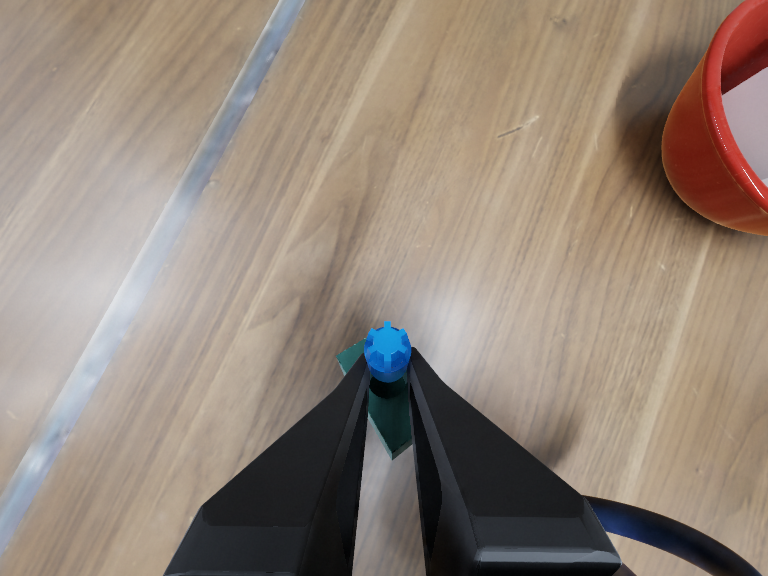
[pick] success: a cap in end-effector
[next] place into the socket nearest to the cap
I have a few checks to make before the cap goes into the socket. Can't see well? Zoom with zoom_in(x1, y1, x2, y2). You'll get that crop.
zoom_in(330, 300, 450, 420)
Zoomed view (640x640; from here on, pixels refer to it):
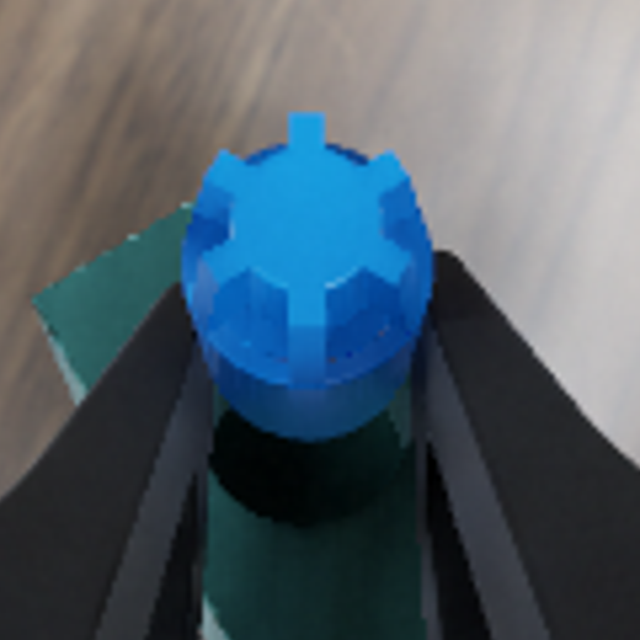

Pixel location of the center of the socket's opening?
(303,412)

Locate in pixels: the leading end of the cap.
(308,330)

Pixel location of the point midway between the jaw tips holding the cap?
(310,323)

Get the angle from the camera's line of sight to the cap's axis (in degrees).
15

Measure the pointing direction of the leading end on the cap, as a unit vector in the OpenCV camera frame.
[0.02, 0.52, 0.86]

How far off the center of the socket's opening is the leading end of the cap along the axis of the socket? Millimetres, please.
12.9 mm

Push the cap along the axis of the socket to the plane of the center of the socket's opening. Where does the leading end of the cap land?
(310,384)

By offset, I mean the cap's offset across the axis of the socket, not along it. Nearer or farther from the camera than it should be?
farther

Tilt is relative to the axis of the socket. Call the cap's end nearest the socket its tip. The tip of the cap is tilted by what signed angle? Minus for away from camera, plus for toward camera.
-7°

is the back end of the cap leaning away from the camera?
no
